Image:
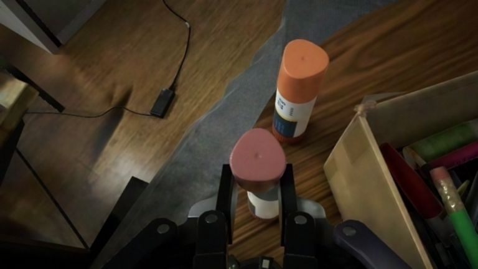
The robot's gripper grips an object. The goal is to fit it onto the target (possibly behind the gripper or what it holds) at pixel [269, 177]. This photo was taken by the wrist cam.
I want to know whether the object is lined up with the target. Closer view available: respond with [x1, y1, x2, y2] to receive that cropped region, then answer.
[190, 110, 310, 230]
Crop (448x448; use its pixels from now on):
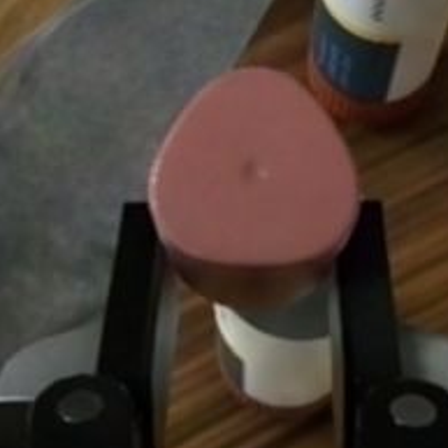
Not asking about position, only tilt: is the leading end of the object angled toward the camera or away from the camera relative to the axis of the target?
Away
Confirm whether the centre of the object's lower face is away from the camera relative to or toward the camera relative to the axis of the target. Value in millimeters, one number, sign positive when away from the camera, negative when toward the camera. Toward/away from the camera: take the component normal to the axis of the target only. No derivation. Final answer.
1
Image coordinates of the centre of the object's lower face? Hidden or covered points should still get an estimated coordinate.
[252, 214]
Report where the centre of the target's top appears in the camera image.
[298, 253]
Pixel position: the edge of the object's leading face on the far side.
[261, 122]
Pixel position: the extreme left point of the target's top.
[210, 244]
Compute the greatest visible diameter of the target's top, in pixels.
178 px
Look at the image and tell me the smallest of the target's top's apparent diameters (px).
171 px
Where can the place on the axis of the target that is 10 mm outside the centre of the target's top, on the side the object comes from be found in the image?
[301, 235]
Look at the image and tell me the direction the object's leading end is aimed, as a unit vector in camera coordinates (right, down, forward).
[0.04, 0.31, 0.95]
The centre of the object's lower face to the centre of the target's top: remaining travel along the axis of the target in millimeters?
13 mm
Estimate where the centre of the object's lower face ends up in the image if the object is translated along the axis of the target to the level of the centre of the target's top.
[252, 239]
